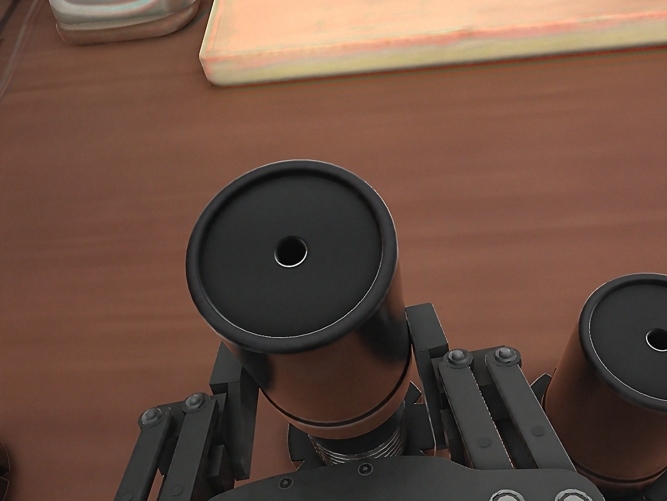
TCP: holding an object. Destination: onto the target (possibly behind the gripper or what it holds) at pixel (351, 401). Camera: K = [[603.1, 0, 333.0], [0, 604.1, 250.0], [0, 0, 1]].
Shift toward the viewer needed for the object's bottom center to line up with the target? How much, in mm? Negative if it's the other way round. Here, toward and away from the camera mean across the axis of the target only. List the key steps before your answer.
Bottom at x=338, y=363, target at x=351, y=401
Gap along the axis ≈ 31.9 mm
Pushed straight on, it lands at x=350, y=404
Its miss has a component of 2.0 px toward the viewer
Scale that way ≈ 2.84 px/mm
Offset = 2.0 / 2.84 = 0.7 mm
Final answer: -0.7
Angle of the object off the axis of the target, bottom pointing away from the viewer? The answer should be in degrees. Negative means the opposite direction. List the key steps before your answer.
If it were straight, the object would be seen about 26° from end-on
It's seen about 18° from end-on
Its top leans 26 - 18 = 8° toward the viewer, so its bottom points away from the viewer
Final answer: 8
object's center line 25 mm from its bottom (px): x=326, y=335
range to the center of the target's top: 20.9 cm
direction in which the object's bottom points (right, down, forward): [0.13, 0.45, 0.88]
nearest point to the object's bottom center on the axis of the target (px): x=338, y=361
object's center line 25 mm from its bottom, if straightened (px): x=325, y=322
